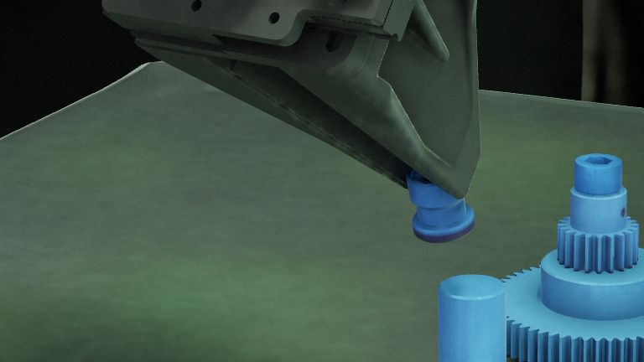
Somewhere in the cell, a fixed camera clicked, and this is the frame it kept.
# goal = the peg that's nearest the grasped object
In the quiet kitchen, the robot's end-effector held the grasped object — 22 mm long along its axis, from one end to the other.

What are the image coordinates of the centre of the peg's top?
(472, 285)

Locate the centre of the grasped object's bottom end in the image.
(444, 228)

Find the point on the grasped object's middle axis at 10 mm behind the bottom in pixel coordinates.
(438, 190)

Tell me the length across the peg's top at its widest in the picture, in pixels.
69

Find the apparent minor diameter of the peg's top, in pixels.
24

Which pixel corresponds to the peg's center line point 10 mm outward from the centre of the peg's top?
(472, 245)

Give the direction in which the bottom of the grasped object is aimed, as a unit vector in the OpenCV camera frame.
[0.18, 0.87, 0.46]

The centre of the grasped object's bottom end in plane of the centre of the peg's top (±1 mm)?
no

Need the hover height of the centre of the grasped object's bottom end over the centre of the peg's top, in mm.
16.4

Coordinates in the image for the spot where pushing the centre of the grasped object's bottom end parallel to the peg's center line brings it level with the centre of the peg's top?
(445, 294)

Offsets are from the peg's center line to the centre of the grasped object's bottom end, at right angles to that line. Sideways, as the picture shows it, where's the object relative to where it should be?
Too far left

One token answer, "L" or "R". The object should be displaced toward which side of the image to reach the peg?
R

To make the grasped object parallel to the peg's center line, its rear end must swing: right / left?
right

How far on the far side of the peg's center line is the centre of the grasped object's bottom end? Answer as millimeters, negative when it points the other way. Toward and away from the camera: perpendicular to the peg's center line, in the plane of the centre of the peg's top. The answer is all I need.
-6.0

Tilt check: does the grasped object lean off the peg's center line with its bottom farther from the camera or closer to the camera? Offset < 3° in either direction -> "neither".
farther

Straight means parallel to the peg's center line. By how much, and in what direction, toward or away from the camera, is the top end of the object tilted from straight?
9.8° toward the camera
